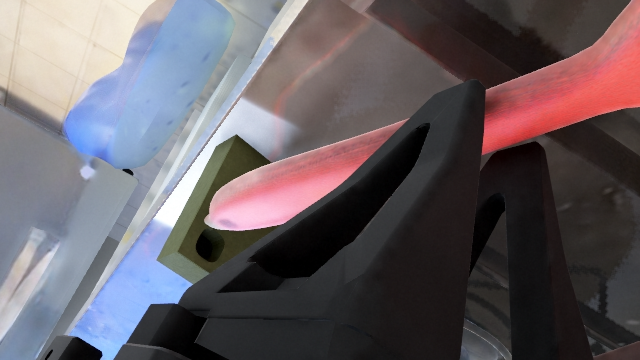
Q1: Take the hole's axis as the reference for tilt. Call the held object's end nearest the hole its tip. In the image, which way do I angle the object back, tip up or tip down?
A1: Tip down
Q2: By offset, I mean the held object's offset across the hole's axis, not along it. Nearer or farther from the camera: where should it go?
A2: farther
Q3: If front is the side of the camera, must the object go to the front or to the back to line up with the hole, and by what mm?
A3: To the back, 2.5 mm.
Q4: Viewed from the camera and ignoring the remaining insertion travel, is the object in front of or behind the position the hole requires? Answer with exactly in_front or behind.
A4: in_front
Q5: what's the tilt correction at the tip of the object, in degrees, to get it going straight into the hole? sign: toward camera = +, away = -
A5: +7°
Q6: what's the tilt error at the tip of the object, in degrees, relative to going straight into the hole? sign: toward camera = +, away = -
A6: -7°
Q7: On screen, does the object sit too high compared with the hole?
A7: Yes
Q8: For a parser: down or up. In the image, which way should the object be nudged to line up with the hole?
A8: down
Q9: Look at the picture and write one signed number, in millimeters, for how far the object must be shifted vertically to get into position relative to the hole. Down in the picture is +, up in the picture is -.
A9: +10.3 mm
